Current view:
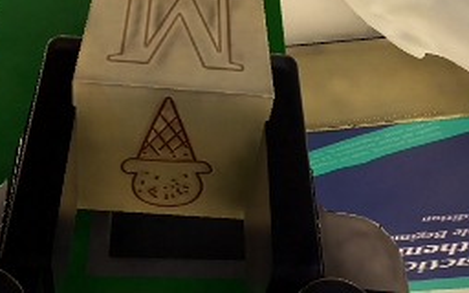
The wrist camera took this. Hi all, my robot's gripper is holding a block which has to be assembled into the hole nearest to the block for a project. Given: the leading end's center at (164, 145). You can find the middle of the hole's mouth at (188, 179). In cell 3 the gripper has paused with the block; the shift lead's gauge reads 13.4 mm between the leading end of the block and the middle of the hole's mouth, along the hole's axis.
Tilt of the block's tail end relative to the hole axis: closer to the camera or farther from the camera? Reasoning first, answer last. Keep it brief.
Leading end at (164, 145)
20 mm back along its center line: (173, 66)
If it were straight, that would be at (171, 90)
The difference has a component of 25.9 px farther from the camera
At about 5.18 px/mm, that's 25.9 / 5.18 = 5.0 mm
Its tail end leans asin(5.0 / 20) = 14° that way, so its leading end points closer to the camera
=> Farther

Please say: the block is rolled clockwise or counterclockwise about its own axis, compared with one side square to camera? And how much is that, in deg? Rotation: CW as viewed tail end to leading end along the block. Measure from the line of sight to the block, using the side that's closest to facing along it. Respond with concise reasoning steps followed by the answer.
Across its leading end, its midline runs from (84, 140) to (243, 151)
Square to the camera, that would run from (85, 138) to (243, 153)
So it's rolled about 2° counterclockwise
=> Counterclockwise, 2°

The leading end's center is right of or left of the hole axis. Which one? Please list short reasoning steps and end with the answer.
Leading end at (164, 145), hole at (188, 179)
Gap along the axis ≈ 13.4 mm
Pushed straight in, it lands at (161, 176)
Its miss has a component of 28.0 px left
Scale that way ≈ 4.96 px/mm
Offset = 28.0 / 4.96 = 5.6 mm
=> Left

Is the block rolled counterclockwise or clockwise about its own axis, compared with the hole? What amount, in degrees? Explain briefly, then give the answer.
Across its leading end, its midline runs from (84, 140) to (243, 151)
Matched to the hole, that would run from (84, 142) to (243, 149)
So it's rolled about 2° clockwise
=> Clockwise, 2°
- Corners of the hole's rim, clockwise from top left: (118, 108), (259, 114), (269, 261), (105, 257)
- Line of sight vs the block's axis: 41°
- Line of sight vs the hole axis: 24°
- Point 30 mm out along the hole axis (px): (203, 104)
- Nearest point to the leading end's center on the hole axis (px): (194, 149)
